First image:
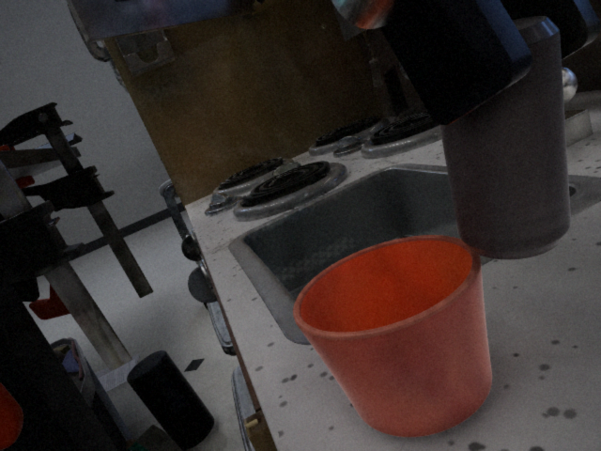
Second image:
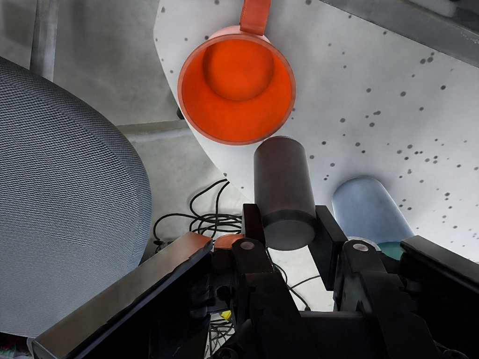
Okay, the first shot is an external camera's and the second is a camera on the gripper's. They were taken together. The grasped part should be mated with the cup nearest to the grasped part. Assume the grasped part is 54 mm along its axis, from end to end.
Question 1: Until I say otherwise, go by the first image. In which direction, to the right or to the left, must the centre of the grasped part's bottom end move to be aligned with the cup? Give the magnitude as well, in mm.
38.4 mm left
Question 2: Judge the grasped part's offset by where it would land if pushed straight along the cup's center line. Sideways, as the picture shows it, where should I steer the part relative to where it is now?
Further left
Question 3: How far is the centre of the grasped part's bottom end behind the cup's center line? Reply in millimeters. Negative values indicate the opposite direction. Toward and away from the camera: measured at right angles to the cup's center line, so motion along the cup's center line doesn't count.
-4.4
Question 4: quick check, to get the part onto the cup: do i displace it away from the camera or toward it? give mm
away from the camera, 4.4 mm
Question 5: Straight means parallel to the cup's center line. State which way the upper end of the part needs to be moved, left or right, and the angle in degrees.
Left, 6 degrees
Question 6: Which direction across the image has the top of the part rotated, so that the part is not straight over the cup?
Right
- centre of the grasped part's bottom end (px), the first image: (512, 237)
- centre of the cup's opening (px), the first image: (380, 278)
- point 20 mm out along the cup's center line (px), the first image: (358, 219)
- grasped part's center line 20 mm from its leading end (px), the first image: (504, 168)
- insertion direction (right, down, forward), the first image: [0.37, 0.89, 0.26]
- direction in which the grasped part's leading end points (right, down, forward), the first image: [0.28, 0.88, 0.38]
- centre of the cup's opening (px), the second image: (236, 95)
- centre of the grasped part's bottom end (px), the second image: (279, 152)
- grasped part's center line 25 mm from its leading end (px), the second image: (282, 187)
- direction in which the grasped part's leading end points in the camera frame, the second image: [0.01, -0.72, 0.69]
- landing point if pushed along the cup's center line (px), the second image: (278, 149)
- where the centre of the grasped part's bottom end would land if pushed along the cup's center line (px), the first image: (515, 247)
